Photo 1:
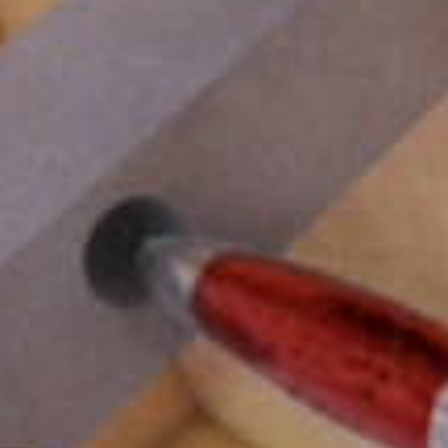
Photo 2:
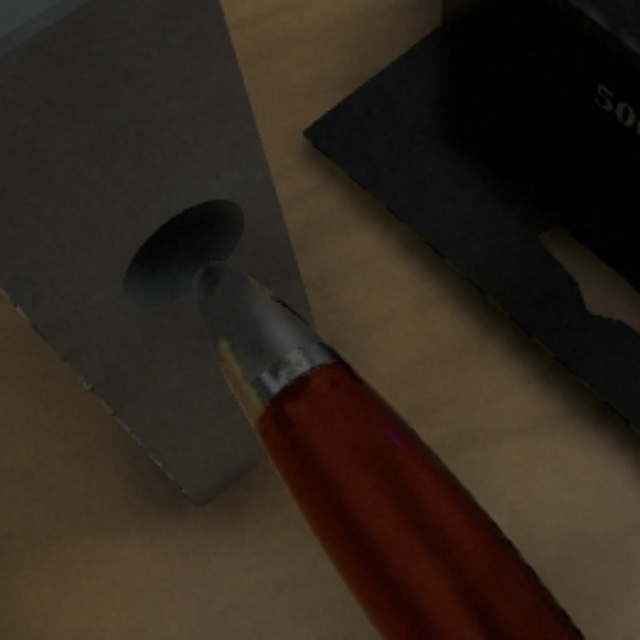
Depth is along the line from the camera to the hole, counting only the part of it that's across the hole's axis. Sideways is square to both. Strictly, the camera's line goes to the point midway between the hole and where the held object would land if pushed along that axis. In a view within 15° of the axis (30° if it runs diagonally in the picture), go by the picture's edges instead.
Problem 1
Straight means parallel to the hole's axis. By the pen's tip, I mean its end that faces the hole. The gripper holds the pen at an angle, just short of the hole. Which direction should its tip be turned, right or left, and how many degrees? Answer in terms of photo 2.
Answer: Left, 4 degrees
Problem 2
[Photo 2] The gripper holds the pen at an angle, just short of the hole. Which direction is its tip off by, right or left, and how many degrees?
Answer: Right, 4 degrees
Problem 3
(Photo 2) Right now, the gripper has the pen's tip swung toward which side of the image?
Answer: Right
